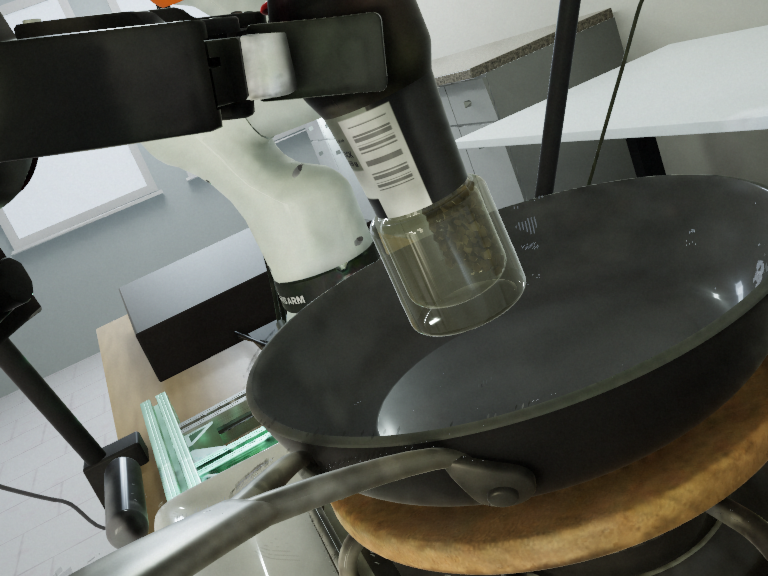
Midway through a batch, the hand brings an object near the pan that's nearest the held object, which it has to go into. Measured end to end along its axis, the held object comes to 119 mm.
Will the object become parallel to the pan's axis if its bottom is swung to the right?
No
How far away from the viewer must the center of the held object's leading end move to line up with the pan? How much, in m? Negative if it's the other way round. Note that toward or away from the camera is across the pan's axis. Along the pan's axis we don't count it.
0.025
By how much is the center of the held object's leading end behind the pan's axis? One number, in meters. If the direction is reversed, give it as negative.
-0.025
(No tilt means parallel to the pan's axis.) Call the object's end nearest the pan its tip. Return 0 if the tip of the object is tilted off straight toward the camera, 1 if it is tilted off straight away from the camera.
1
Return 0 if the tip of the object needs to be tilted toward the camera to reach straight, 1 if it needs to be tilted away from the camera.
0
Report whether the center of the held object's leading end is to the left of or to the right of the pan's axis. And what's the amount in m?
Left, 0.012 m
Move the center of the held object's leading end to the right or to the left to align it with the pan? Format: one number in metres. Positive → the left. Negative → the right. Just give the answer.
-0.012
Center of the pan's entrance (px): (498, 282)
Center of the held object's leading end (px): (470, 305)
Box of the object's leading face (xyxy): [415, 274, 527, 339]
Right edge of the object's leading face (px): (526, 282)
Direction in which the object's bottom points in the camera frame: [0.41, 0.84, 0.35]
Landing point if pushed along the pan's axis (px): (474, 315)
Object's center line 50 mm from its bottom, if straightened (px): (420, 171)
